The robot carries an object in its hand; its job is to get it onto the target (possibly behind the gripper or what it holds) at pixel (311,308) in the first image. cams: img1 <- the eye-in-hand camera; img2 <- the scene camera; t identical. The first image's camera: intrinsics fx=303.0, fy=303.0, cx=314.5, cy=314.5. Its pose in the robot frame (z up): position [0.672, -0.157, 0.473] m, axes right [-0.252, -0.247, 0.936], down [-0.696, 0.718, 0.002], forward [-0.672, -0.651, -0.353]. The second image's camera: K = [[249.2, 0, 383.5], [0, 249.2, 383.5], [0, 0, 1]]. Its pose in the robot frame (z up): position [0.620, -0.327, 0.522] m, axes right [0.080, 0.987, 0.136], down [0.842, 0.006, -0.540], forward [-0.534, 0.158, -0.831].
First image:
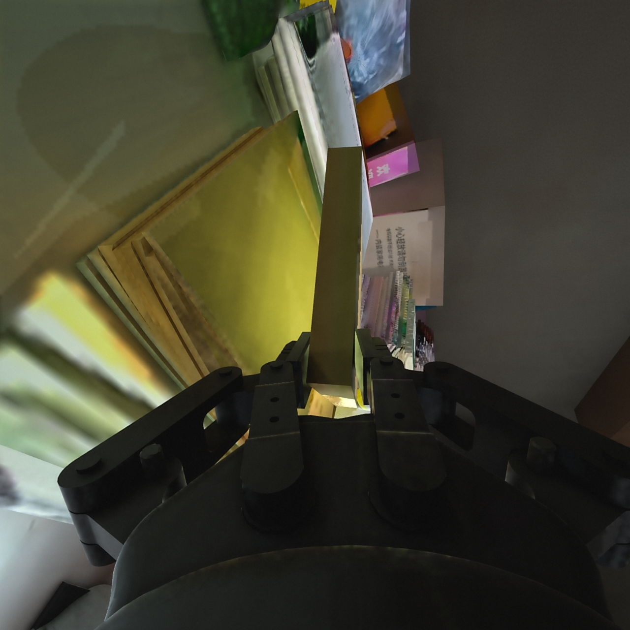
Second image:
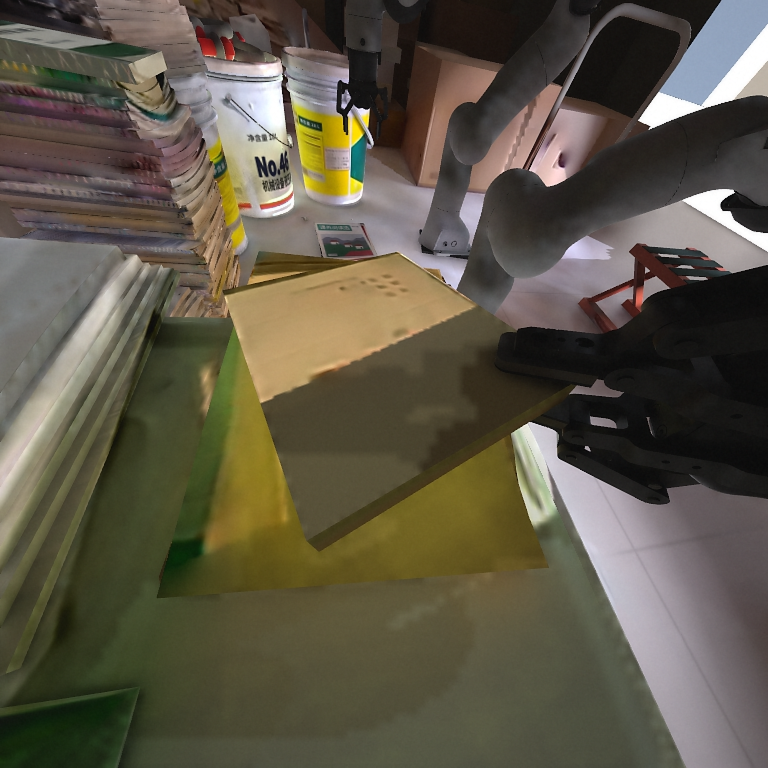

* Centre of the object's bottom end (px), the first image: [333, 306]
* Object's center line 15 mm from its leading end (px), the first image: [353, 307]
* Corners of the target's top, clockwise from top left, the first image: [149, 234], [297, 100], [354, 328], [322, 477]
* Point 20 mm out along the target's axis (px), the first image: [335, 308]
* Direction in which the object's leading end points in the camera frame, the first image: [-0.99, -0.03, 0.16]
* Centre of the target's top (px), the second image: [359, 361]
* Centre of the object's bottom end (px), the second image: [373, 351]
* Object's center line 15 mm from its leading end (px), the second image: [373, 330]
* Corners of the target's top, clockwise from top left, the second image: [258, 251], [443, 266], [548, 565], [133, 617]
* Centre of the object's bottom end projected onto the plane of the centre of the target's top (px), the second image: [370, 372]
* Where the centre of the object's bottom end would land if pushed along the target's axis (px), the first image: [305, 306]
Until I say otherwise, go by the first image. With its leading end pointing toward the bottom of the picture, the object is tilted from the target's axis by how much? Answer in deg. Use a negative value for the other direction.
-2
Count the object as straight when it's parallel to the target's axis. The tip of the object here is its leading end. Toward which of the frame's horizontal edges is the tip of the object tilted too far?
Toward the top edge
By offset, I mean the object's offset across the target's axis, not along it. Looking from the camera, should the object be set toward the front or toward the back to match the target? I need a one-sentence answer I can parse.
It should be set toward the back.
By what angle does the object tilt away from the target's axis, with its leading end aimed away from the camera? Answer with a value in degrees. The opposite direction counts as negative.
-11
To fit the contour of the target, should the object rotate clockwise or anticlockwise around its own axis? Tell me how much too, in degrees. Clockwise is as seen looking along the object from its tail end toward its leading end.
Clockwise, 25°
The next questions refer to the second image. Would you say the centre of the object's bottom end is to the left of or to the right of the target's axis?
Right
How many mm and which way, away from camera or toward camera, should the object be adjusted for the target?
7.9 mm away from the camera.
